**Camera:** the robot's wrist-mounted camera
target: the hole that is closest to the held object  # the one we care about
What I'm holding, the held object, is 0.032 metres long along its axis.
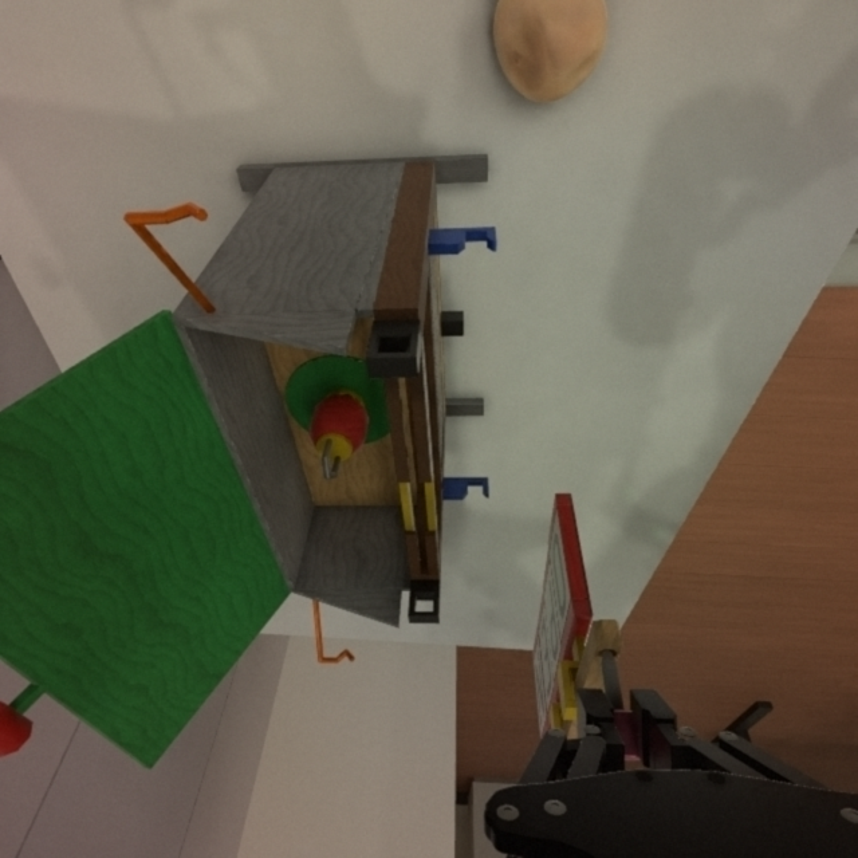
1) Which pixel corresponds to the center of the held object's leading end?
(606, 651)
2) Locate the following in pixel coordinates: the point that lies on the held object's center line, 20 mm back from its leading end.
(616, 716)
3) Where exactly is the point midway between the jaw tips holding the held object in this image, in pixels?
(615, 713)
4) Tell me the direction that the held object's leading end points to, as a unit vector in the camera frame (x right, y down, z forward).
[0.02, -0.83, 0.56]
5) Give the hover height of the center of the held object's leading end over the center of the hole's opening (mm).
1 mm
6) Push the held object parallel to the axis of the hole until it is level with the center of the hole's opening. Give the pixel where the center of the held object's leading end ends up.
(606, 648)
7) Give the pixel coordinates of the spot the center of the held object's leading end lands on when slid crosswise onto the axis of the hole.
(607, 655)
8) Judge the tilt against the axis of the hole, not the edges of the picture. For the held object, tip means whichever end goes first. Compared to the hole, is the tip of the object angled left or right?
Right.
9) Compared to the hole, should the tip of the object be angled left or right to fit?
Left.
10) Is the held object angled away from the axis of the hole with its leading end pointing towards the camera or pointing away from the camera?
towards
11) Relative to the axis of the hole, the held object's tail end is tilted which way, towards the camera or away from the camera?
away
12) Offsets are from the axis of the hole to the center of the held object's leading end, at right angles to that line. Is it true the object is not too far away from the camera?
Yes
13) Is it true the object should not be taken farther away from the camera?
No
